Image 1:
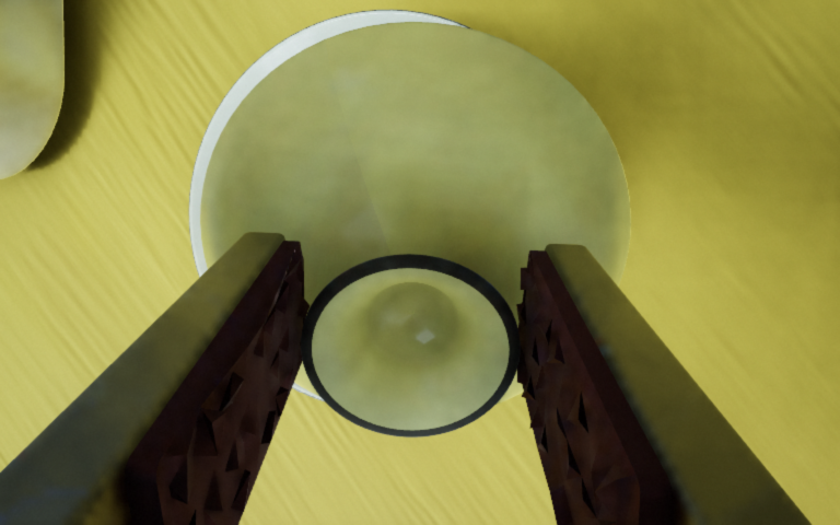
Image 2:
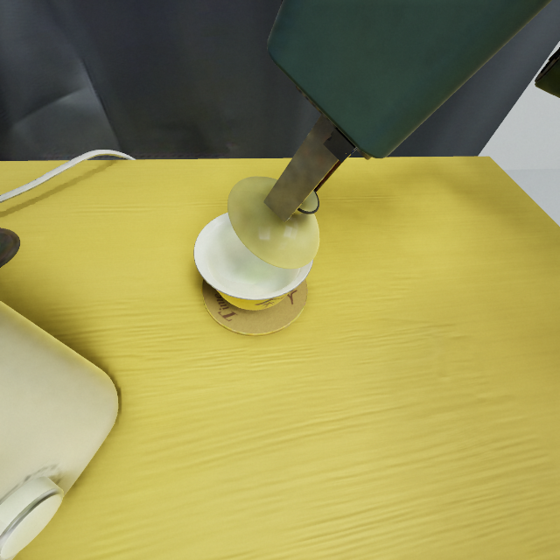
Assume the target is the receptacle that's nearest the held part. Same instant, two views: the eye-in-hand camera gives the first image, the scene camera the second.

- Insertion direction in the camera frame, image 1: [0.14, 0.00, 0.99]
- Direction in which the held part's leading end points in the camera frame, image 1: [0.01, -0.45, 0.90]
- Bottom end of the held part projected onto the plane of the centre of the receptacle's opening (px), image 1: (430, 253)
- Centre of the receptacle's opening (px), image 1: (375, 210)
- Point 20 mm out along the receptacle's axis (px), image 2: (255, 229)
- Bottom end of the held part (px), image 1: (415, 251)
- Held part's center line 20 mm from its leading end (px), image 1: (412, 310)
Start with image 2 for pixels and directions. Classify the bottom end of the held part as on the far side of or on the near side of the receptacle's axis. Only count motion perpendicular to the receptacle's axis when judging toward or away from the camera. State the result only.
Far side
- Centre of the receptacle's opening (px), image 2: (254, 248)
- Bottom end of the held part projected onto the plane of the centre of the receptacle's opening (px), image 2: (274, 243)
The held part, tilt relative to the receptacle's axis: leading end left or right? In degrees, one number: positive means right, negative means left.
-27
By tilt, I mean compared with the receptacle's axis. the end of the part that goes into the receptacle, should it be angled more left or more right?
right
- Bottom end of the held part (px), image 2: (276, 221)
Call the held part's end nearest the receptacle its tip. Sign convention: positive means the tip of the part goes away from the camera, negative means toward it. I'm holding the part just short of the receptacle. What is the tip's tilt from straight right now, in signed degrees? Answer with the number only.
7
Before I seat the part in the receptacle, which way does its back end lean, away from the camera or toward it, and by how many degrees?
Toward the camera, by 7 degrees.
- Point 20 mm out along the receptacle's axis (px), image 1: (351, 199)
